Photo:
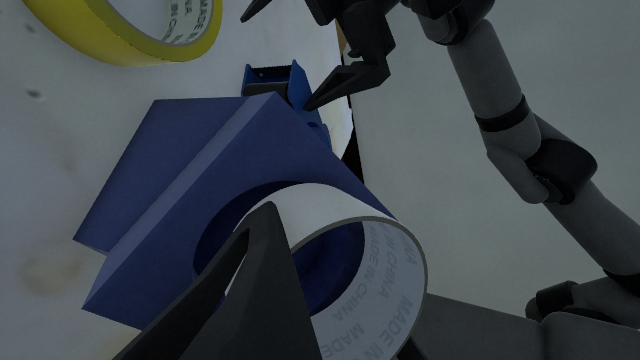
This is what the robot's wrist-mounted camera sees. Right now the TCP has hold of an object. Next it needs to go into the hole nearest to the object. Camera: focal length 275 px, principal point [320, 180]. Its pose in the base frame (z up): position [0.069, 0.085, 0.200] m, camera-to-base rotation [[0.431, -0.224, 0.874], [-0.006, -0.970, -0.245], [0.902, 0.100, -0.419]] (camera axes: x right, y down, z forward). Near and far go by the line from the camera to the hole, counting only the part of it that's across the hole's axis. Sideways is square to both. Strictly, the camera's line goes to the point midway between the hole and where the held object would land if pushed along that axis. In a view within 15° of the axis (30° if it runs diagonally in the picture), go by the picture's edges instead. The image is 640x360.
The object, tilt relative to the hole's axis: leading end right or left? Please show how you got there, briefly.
Leading end at [303, 258]
30 mm back along its center line: [329, 292]
If it were straight, that would be at [331, 290]
The difference has a component of 2.4 px left
At about 2.41 px/mm, that's 2.4 / 2.41 = 1.0 mm
Its tail end leans asin(1.0 / 30) = 2° that way, so its leading end points right
Answer: right
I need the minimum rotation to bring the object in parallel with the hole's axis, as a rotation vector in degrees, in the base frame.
[-1, 2, -1]
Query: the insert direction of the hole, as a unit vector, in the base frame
[0.61, 0.00, -0.79]
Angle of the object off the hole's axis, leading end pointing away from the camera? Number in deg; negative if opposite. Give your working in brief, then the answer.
If it were straight, the object would be seen about 37° from end-on
It's seen about 37° from end-on
Its tail end leans 37 - 37 = 0°
Answer: 0
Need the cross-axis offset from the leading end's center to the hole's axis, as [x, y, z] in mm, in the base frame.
[-8.8, 0.6, -6.8]
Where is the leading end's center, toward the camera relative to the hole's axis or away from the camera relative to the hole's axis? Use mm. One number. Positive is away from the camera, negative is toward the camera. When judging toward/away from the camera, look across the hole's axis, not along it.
6.2
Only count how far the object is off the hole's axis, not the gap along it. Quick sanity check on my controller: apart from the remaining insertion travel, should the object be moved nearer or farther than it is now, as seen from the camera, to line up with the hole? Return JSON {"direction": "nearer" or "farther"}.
{"direction": "nearer"}
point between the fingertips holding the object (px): [321, 258]
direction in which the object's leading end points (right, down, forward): [-0.42, -0.23, 0.87]
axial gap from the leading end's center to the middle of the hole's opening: 3.5 mm
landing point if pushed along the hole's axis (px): [300, 255]
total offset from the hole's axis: 11.2 mm
